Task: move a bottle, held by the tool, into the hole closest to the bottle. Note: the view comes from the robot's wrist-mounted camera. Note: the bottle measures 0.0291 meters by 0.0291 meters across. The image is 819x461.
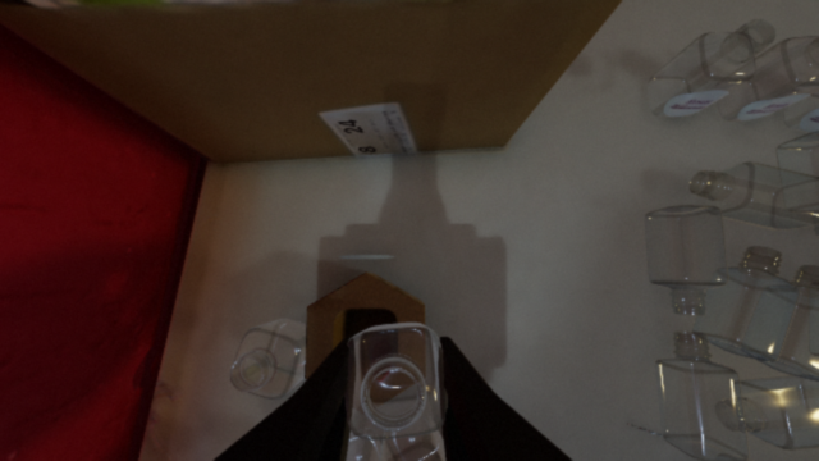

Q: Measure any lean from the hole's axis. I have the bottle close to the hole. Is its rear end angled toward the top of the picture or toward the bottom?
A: Top
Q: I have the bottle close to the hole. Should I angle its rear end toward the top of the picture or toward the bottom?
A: Bottom
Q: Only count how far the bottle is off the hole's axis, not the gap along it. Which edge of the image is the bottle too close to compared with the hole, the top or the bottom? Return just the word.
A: bottom
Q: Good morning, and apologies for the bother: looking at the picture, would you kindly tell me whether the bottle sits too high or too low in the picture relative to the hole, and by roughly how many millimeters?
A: Too low, by 3.7 mm
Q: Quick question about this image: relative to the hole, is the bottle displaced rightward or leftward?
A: It's displaced rightward.
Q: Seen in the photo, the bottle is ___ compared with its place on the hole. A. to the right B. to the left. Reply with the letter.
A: A
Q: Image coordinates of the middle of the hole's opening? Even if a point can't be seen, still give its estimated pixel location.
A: (365, 341)
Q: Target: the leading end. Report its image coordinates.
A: (397, 360)
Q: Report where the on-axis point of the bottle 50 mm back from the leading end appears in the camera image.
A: (394, 389)
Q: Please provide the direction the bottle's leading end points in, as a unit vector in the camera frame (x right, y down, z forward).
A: [-0.02, 0.23, 0.97]
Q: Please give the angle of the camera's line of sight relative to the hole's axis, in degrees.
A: 12°
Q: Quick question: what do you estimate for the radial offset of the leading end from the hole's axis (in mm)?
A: 15.9 mm
